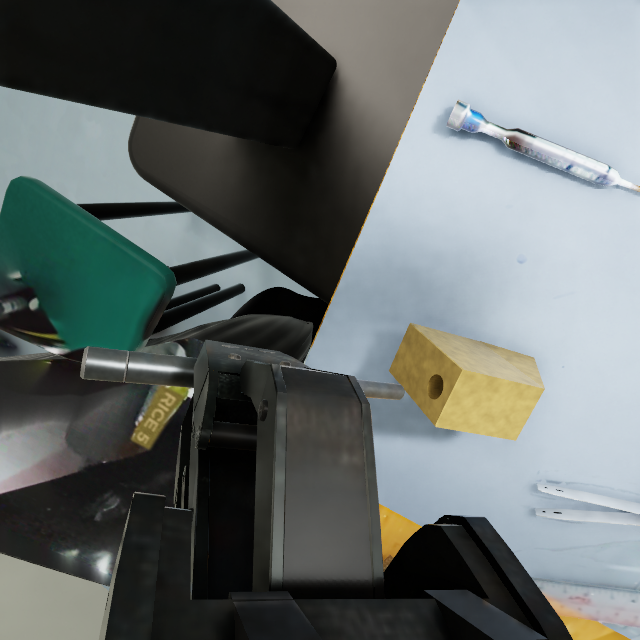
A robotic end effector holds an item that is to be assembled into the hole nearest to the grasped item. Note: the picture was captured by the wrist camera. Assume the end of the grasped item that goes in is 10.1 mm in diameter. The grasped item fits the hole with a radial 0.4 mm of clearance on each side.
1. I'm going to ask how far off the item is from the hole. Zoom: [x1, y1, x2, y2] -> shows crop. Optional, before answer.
[340, 330, 480, 470]
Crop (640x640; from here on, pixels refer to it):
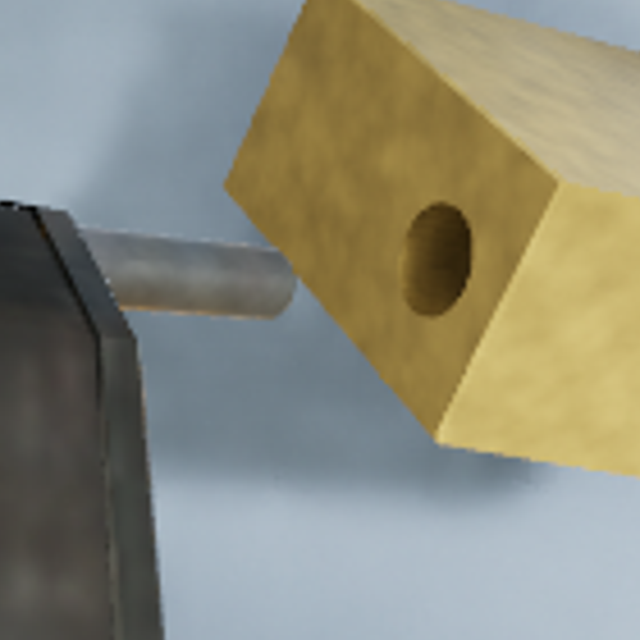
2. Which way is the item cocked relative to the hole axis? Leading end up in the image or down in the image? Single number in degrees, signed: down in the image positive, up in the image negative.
-5
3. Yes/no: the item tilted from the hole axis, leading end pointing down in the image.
no
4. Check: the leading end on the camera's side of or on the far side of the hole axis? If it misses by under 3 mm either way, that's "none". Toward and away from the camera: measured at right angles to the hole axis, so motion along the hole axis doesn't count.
none
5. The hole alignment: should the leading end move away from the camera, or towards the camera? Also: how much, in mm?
away, 1 mm
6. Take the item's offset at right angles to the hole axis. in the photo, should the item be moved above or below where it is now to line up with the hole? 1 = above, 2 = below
1
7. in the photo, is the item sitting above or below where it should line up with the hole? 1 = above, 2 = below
2
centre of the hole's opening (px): (435, 259)
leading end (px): (278, 284)
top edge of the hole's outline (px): (445, 202)
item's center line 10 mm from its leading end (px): (185, 275)
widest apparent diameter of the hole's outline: 116 px
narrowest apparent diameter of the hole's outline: 72 px
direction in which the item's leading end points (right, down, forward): [0.90, 0.14, 0.41]
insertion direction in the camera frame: [0.90, 0.23, 0.37]
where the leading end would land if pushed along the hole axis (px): (431, 315)
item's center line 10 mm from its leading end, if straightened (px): (184, 265)
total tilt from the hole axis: 5 degrees
